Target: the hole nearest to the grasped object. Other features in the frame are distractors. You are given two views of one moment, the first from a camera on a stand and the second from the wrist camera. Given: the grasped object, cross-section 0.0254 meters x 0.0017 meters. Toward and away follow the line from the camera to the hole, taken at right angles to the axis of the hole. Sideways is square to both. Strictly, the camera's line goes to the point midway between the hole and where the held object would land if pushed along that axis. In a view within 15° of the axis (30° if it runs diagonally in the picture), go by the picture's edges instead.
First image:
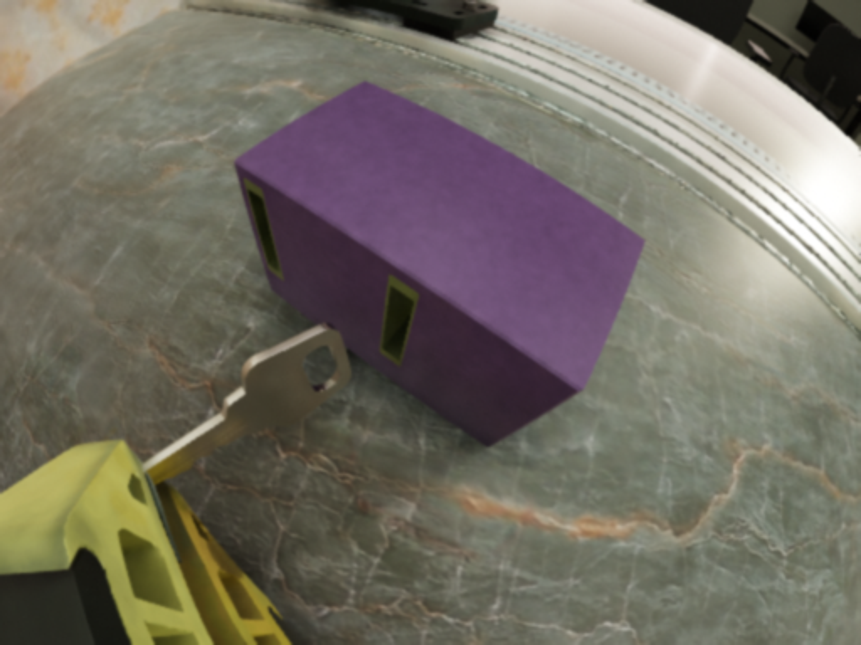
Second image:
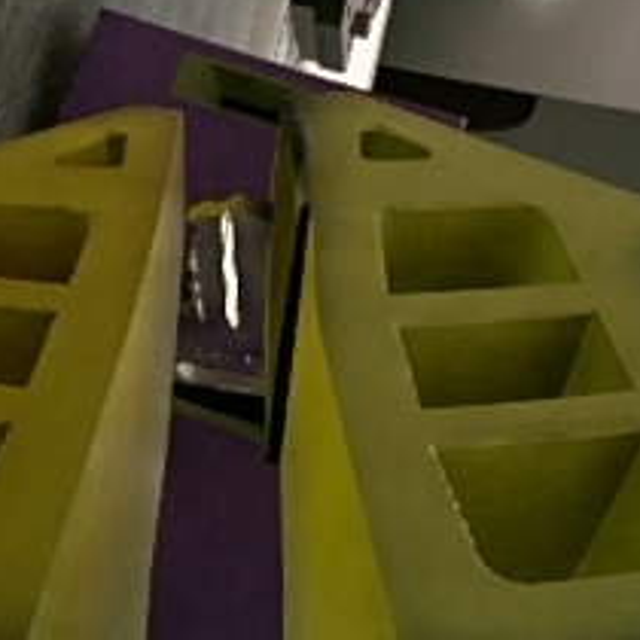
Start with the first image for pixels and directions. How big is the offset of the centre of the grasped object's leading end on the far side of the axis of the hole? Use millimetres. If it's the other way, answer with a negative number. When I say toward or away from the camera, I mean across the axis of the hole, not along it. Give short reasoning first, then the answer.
Leading end at [345, 351], hole at [395, 328]
Gap along the axis ≈ 12.5 mm
Pushed straight in, it lands at [385, 306]
Its miss has a component of 9.8 px to the near side
Scale that way ≈ 1.99 px/mm
Offset = 9.8 / 1.99 = 4.9 mm
=> -4.9
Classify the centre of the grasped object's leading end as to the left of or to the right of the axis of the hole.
left
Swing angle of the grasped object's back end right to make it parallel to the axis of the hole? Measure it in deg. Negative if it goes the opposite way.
17
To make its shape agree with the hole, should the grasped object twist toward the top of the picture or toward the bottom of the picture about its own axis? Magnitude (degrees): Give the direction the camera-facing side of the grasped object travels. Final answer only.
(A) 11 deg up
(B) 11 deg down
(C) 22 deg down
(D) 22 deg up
B
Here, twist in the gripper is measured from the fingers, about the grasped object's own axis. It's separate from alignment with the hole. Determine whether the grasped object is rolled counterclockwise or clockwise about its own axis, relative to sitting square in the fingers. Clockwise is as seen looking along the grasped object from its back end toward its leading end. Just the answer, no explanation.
clockwise
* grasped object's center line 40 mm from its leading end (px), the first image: [168, 463]
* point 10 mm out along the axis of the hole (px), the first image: [366, 363]
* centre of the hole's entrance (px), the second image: [198, 393]
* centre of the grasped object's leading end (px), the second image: [241, 385]
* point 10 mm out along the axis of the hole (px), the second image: [187, 393]
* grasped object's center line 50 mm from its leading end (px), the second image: [235, 208]
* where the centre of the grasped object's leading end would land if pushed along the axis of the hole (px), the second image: [251, 385]
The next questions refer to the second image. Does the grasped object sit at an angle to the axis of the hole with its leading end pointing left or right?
left
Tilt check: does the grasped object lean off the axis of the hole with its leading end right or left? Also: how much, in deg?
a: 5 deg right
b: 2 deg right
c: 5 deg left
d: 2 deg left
c
